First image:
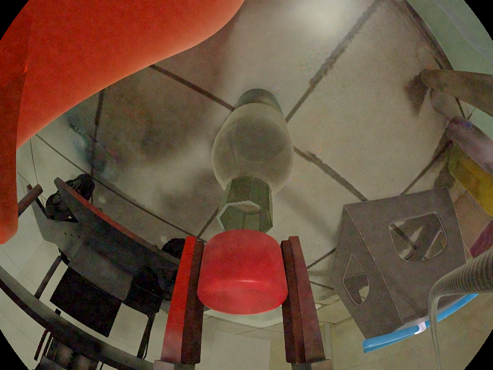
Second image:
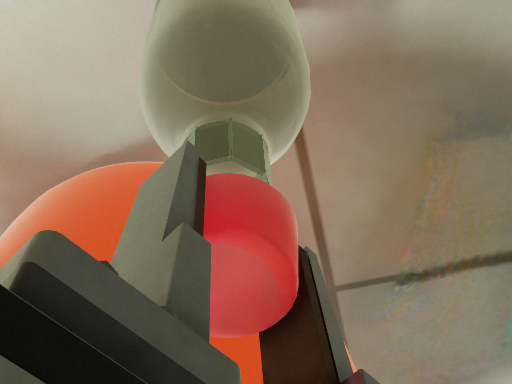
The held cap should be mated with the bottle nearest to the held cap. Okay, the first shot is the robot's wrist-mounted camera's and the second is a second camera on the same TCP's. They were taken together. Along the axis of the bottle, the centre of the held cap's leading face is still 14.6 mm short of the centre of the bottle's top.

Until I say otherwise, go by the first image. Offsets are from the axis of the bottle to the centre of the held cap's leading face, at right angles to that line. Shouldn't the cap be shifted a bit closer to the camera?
Yes

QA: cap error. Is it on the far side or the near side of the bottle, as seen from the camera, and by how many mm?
Far side, 2.8 mm

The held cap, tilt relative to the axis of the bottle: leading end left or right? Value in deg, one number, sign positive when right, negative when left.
-6

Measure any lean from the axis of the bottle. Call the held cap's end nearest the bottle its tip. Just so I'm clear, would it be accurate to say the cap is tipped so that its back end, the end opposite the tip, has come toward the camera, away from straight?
Yes

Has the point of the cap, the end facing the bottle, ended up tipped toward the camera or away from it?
Away from it
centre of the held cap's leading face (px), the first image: [242, 252]
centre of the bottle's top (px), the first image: [244, 222]
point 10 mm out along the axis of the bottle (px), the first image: [242, 239]
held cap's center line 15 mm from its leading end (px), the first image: [242, 283]
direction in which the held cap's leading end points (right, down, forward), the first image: [-0.02, -0.55, 0.84]
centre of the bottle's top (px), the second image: [224, 198]
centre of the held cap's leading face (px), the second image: [231, 225]
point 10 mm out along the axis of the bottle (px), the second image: [224, 221]
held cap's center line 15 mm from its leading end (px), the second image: [226, 265]
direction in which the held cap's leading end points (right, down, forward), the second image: [0.05, -0.53, 0.85]
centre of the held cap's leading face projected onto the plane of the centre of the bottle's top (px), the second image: [231, 190]
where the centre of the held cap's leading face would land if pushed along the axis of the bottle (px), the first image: [245, 226]
